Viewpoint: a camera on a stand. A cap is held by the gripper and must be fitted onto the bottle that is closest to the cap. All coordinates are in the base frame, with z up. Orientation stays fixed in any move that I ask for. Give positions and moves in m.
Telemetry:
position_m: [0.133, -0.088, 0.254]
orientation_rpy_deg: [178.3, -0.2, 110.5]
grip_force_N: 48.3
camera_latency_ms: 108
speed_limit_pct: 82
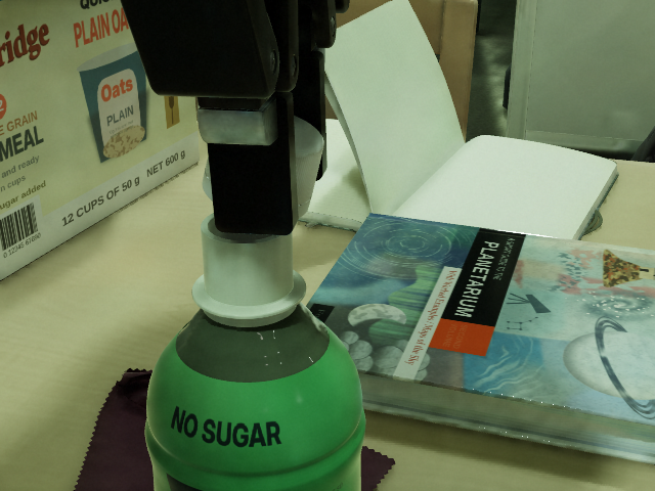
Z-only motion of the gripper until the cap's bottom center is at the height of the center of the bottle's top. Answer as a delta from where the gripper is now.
[0.000, 0.000, -0.005]
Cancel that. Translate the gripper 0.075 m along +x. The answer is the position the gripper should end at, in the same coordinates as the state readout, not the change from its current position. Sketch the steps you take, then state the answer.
Now at [0.133, -0.088, 0.254]
Move by [0.075, 0.000, 0.000]
x: 0.133 + 0.075 = 0.208
y: -0.088 + 0.000 = -0.088
z: 0.254 + 0.000 = 0.254
=> [0.208, -0.088, 0.254]
